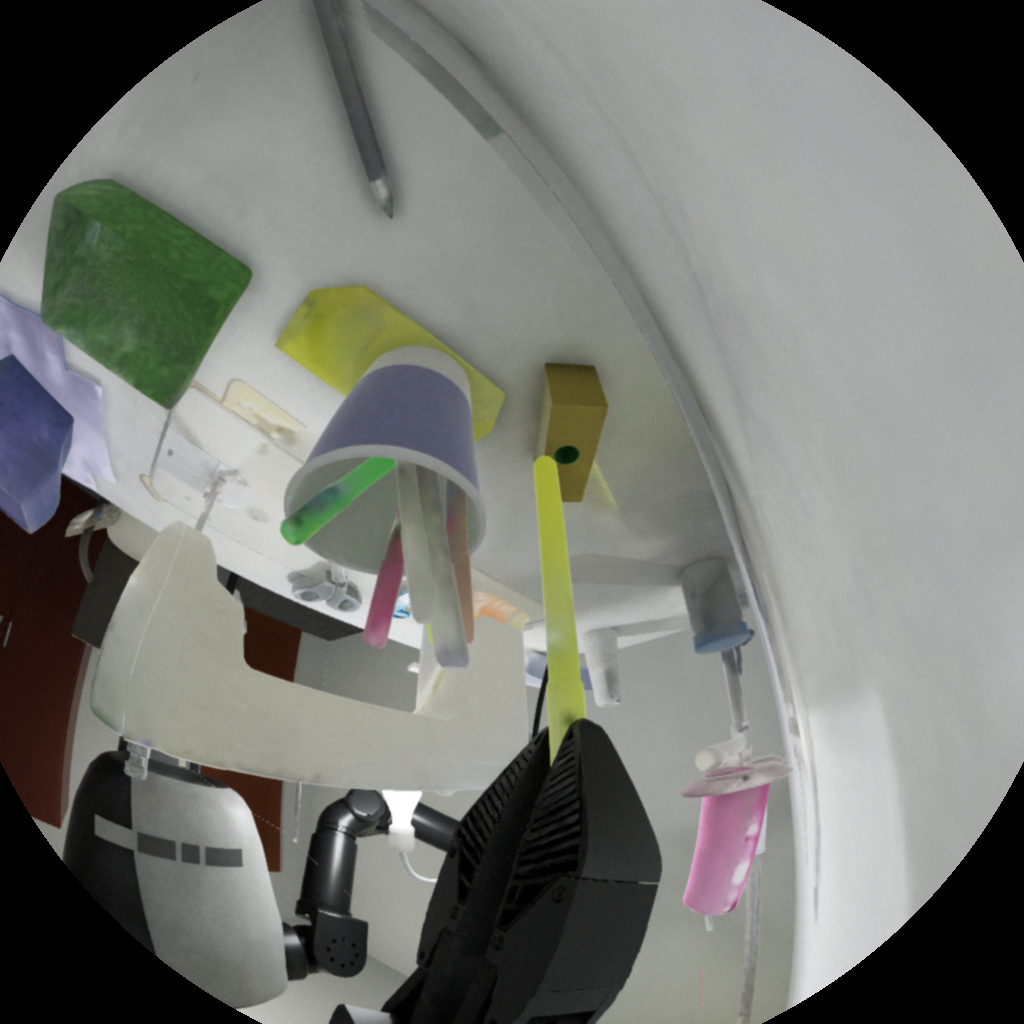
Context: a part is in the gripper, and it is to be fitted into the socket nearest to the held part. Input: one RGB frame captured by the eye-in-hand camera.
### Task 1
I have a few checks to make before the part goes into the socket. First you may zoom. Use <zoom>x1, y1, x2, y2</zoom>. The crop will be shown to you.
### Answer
<zoom>450, 360, 620, 530</zoom>
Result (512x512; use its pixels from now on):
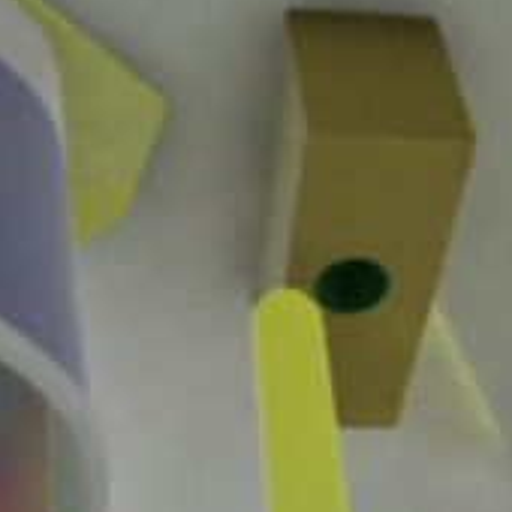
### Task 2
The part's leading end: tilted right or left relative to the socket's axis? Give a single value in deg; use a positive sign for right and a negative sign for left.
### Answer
0
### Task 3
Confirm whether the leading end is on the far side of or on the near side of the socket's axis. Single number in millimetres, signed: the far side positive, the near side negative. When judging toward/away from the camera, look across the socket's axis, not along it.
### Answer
-20.1
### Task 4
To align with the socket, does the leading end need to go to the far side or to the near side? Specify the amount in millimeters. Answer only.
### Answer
far side, 20.1 mm
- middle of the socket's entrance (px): (351, 286)
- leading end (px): (284, 304)
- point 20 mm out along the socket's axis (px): (365, 370)
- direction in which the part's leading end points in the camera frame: [-0.02, -0.80, 0.60]
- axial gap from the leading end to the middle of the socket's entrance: 21.2 mm
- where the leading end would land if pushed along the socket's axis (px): (273, 214)
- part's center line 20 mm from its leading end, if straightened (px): (295, 404)
